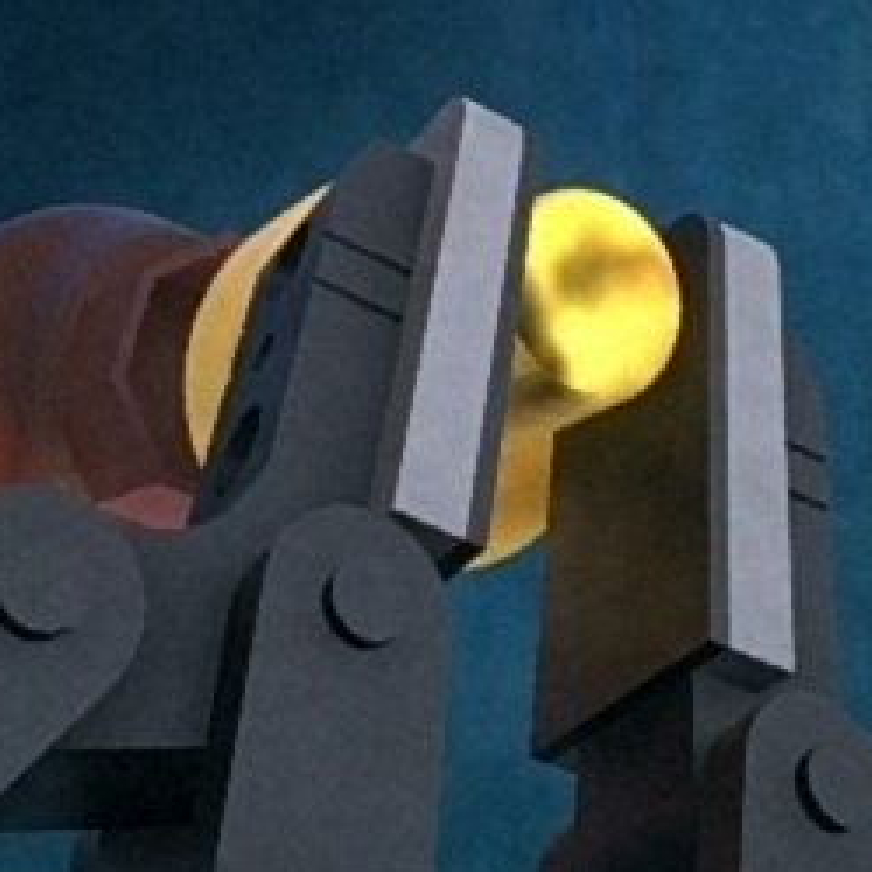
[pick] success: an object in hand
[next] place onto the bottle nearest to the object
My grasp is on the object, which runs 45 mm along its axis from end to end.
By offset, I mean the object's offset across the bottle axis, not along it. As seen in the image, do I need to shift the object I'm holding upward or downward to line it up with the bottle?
upward
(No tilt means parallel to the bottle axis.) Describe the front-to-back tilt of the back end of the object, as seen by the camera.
Leaning toward the camera
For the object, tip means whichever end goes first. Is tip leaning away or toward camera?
away
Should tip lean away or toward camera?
toward
